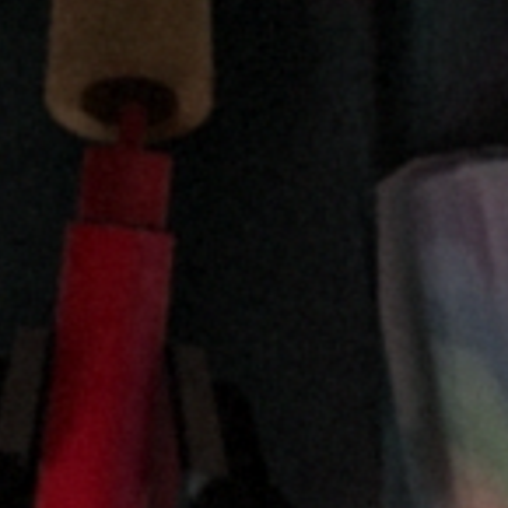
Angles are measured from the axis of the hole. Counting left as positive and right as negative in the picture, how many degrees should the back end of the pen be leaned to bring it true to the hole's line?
-5°
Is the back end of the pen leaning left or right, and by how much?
Left, 5°
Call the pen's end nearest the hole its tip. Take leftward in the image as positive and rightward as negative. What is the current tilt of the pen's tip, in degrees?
-5°
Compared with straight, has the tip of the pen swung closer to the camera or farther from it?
closer
